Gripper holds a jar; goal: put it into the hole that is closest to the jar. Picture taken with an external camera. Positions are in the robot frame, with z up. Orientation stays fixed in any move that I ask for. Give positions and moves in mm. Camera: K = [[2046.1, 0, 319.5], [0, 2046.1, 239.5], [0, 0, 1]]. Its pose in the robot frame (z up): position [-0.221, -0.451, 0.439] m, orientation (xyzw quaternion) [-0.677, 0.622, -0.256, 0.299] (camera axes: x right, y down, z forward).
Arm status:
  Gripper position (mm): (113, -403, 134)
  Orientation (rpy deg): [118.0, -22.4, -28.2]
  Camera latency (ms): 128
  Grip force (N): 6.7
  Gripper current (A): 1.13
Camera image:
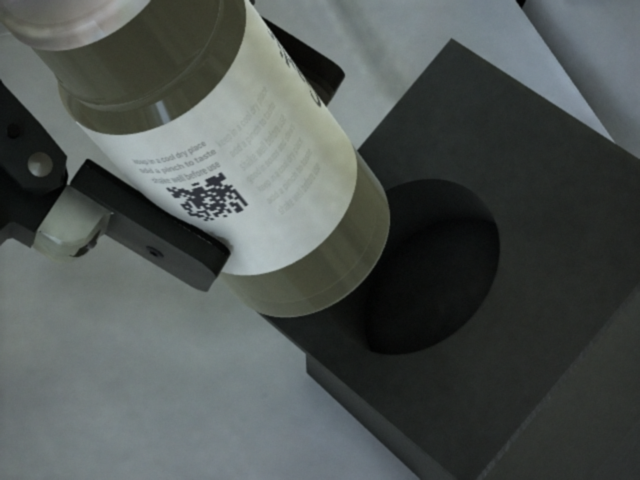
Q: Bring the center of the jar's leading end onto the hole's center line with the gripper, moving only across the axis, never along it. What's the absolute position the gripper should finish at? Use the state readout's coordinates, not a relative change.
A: (109, -420, 141)
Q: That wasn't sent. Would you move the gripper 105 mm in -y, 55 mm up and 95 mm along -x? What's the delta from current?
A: (-95, -105, 55)
